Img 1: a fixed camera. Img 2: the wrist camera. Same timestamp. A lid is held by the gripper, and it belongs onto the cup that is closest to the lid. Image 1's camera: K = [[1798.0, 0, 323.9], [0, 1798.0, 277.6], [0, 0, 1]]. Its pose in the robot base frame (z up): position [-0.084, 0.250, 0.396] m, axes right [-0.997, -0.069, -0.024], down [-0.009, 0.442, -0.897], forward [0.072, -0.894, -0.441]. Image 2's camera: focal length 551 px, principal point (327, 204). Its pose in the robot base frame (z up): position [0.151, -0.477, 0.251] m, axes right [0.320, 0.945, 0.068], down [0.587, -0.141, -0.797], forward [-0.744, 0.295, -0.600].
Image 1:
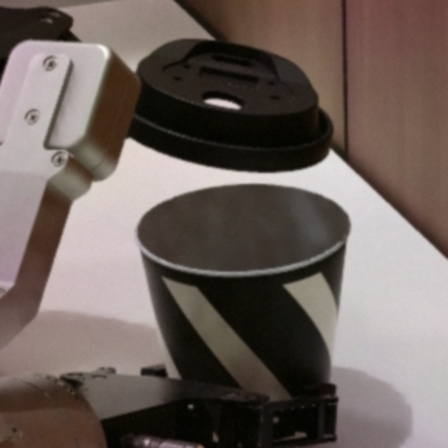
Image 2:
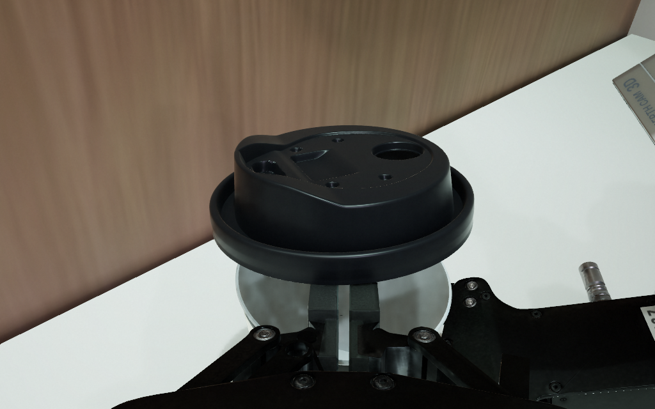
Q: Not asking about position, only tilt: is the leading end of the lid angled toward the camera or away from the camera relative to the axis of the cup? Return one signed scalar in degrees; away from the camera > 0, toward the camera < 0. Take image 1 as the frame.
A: -1
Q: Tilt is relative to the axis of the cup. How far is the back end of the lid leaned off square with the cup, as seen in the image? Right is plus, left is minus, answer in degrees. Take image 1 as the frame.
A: 13°
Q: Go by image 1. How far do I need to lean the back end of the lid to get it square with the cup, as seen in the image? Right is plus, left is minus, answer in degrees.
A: -13°
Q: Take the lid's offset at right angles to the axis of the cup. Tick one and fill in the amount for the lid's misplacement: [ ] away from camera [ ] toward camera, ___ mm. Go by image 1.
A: Away from camera, 9 mm
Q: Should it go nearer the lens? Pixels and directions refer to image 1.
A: Yes
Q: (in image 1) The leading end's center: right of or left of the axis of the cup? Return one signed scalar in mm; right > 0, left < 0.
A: -7
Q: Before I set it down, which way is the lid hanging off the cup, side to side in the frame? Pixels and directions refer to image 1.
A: Left
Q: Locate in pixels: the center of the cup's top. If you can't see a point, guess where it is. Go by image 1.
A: (242, 225)
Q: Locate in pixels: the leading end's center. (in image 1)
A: (220, 127)
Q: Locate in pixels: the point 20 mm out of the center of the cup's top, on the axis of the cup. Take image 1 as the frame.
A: (240, 180)
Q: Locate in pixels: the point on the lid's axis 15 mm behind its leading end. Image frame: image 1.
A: (226, 92)
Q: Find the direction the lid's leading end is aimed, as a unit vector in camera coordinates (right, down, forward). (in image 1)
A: [-0.19, 0.89, 0.41]
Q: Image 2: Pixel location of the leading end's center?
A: (341, 212)
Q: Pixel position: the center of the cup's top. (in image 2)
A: (344, 273)
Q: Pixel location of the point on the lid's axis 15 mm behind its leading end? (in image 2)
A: (339, 172)
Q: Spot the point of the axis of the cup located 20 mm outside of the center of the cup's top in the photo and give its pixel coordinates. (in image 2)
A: (348, 236)
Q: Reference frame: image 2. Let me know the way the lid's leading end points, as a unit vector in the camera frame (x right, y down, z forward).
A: [0.04, 0.90, 0.44]
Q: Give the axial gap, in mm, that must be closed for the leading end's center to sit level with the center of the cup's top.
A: 39 mm
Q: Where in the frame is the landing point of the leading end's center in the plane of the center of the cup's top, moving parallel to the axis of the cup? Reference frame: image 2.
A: (333, 291)
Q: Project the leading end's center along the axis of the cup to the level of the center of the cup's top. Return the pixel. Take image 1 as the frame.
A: (225, 217)
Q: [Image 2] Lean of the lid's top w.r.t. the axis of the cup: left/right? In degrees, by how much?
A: 7° left
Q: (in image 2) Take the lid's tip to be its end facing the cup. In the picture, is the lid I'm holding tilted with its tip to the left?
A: No
